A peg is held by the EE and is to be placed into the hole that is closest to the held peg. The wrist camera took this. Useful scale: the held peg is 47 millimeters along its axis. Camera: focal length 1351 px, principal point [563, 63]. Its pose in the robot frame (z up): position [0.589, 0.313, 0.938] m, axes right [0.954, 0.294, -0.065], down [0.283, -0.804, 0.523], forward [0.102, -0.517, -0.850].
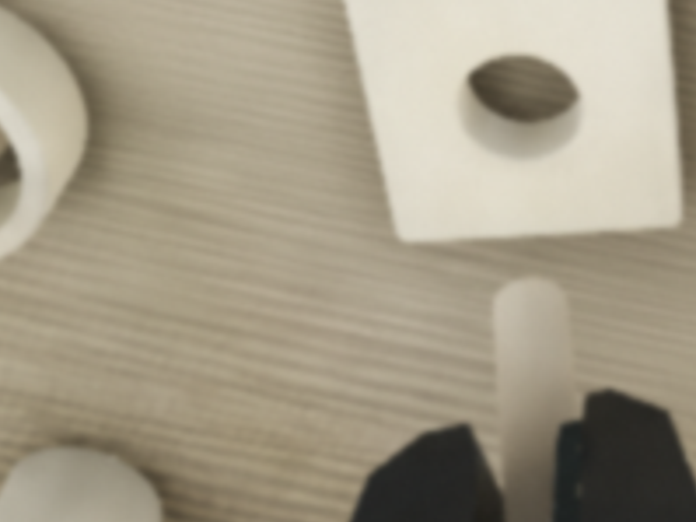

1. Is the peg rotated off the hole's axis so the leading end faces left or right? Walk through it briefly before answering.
Leading end at [529, 298]
20 mm back along its center line: [540, 439]
If it were straight, that would be at [514, 420]
The difference has a component of 29.4 px right
At about 9.02 px/mm, that's 29.4 / 9.02 = 3.3 mm
Its tail end leans asin(3.3 / 20) = 9° that way, so its leading end points left
Answer: left
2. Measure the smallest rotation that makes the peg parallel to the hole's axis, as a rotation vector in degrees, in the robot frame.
[-7, -11, 0]
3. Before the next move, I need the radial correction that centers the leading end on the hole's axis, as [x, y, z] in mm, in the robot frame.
[-5.7, 4.6, 0.0]
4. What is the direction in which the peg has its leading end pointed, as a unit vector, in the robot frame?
[-0.19, 0.12, -0.98]
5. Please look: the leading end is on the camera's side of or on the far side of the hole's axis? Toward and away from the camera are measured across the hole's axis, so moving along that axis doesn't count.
far side
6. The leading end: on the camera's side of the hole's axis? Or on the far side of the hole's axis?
far side
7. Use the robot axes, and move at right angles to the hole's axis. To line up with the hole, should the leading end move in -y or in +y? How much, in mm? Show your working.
Move right ≈ -4.8 mm, along [0.99, 0.17, 0.00]
Move away from the camera ≈ -5.5 mm, along [0.17, -0.99, 0.00]
y: -4.8 × 0.17 + -5.5 × -0.99 = 4.6 mm
Answer: 4.6 mm +y
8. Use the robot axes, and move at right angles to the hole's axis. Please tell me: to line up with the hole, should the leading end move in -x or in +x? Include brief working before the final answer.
Move right ≈ -4.8 mm, along [0.99, 0.17, 0.00]
Move away from the camera ≈ -5.5 mm, along [0.17, -0.99, 0.00]
x: -4.8 × 0.99 + -5.5 × 0.17 = -5.7 mm
Answer: -x
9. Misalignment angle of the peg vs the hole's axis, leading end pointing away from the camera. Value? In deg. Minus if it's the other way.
-9
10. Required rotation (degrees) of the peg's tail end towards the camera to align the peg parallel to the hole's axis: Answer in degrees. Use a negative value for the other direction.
9
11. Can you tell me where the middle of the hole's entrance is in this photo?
[519, 110]
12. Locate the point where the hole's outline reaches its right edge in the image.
[582, 119]
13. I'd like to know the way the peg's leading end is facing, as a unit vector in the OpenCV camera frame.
[-0.08, -0.66, 0.75]
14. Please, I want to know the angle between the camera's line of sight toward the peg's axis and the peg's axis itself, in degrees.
51
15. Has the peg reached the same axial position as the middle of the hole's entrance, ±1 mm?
no
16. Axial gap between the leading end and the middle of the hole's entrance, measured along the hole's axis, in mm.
32.2 mm
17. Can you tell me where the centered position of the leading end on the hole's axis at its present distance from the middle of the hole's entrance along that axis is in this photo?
[495, 258]
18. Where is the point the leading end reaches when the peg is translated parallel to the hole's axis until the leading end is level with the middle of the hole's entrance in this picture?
[549, 147]
